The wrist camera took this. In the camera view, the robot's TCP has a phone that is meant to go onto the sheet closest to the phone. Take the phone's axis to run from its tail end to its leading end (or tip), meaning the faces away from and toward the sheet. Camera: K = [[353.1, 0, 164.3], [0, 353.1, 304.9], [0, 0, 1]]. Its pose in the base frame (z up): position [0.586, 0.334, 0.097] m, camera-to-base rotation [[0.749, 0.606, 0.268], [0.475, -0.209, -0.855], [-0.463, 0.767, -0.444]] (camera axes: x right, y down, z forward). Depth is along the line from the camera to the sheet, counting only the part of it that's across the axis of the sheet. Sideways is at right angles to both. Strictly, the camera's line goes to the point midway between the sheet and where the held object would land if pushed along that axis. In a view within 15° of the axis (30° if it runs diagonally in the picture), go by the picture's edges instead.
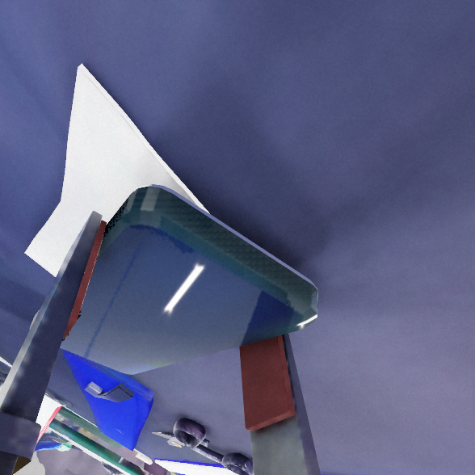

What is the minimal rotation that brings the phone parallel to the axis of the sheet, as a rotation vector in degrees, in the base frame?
[4, -13, 0]
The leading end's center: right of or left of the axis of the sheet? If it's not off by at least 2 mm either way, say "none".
Right
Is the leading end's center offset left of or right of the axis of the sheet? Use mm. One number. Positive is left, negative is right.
-24
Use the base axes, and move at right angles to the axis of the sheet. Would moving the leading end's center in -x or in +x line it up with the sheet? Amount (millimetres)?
-x, 21 mm
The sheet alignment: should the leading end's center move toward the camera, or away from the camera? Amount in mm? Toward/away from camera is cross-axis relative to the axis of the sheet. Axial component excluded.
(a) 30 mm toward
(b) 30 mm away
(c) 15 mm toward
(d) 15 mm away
d
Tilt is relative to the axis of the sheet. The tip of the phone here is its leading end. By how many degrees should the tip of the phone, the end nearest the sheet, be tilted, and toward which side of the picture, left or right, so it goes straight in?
13° to the right
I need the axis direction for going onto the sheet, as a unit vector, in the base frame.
[0.00, 0.00, -1.00]
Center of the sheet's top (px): x=115, y=260
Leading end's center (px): x=138, y=306
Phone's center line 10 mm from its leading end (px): x=133, y=324
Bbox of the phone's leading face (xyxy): [34, 171, 329, 357]
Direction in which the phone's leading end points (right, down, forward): [0.25, -0.87, 0.44]
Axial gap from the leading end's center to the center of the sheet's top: 22 mm
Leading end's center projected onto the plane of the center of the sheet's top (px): x=159, y=274
